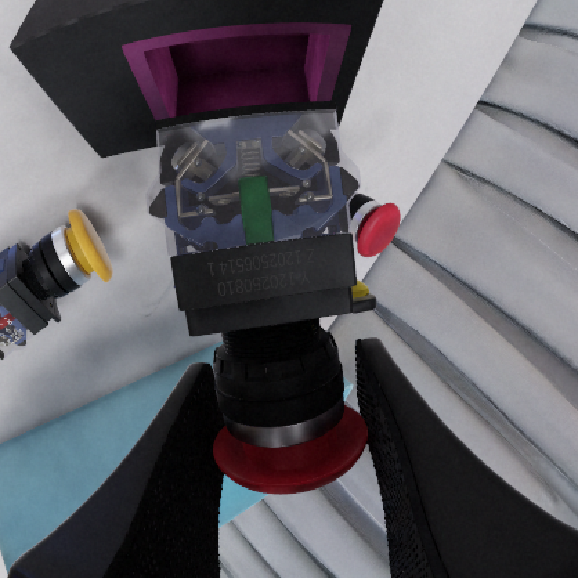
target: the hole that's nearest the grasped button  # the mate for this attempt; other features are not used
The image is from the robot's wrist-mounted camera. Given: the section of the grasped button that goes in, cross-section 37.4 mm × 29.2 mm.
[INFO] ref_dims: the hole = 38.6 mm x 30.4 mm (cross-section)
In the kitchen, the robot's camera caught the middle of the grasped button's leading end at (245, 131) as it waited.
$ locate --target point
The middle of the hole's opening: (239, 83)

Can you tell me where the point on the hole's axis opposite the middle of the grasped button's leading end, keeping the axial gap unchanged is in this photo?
(242, 133)
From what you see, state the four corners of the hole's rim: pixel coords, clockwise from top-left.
(142, 51), (330, 34), (312, 115), (174, 128)
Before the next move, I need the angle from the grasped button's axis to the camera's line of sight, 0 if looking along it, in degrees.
71.8
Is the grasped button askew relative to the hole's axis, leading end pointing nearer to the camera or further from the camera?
Nearer
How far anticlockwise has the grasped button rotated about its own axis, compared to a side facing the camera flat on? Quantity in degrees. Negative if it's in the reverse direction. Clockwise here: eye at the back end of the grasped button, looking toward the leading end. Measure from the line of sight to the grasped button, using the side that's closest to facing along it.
-1.3
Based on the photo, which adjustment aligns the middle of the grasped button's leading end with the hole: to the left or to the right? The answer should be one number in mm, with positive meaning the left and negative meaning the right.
0.8
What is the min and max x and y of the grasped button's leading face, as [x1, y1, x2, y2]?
[152, 100, 338, 158]
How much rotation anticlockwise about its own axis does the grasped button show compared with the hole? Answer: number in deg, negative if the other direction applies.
-1.4
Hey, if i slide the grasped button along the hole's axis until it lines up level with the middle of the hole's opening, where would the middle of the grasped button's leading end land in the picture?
(243, 81)
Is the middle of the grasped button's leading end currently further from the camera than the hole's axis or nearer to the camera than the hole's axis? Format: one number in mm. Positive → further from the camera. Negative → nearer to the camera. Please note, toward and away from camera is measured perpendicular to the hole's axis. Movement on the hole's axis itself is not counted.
-0.8
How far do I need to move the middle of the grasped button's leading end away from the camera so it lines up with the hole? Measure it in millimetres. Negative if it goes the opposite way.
0.8
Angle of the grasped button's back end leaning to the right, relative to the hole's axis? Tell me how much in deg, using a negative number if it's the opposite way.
2.2
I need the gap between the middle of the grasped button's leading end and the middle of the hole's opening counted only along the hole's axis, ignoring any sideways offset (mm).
15.2
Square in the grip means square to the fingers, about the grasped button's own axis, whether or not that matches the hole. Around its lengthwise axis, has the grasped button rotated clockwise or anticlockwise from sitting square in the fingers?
Clockwise
